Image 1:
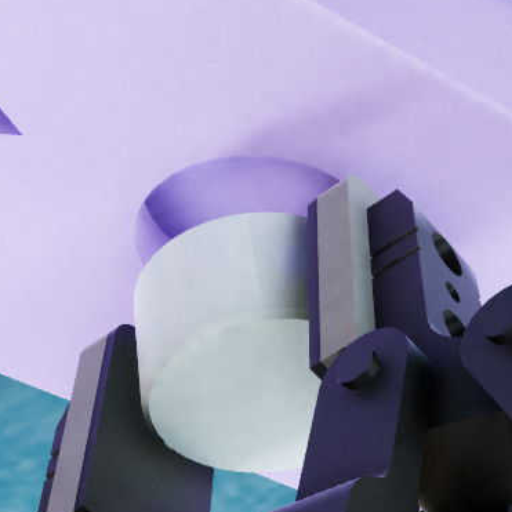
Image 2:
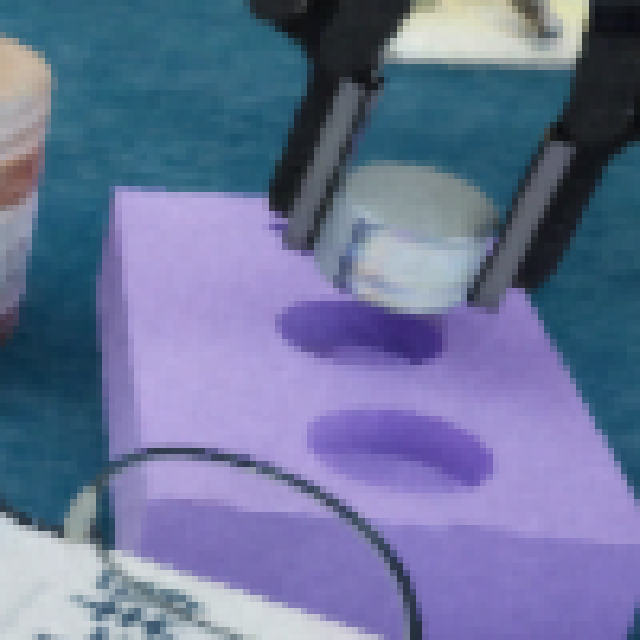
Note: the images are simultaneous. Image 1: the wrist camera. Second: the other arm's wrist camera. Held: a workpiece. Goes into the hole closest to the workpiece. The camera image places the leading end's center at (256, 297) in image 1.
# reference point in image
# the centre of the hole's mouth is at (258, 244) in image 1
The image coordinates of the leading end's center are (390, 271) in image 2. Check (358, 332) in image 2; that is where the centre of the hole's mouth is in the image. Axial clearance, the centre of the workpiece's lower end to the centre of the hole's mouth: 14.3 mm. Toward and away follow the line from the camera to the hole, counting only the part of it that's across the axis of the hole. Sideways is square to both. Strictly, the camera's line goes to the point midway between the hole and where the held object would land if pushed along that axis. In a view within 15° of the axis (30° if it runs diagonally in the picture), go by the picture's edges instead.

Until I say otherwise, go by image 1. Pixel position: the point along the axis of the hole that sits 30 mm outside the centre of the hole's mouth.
(249, 406)

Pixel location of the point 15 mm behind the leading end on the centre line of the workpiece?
(269, 381)

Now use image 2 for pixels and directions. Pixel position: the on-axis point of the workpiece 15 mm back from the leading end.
(414, 211)

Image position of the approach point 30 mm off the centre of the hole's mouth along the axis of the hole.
(391, 206)

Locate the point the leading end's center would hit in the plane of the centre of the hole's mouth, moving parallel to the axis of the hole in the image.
(374, 330)

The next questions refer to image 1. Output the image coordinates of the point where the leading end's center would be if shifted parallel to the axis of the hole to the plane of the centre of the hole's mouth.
(260, 225)

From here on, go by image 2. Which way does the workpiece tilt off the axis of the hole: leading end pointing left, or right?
left

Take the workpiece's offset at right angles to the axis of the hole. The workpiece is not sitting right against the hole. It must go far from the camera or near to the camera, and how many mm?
Near to the camera, by 3 mm.

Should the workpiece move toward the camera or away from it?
toward

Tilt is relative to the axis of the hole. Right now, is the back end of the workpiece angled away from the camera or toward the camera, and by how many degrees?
Toward the camera, 6 degrees

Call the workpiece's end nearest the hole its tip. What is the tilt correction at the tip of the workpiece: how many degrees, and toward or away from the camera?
6° toward the camera
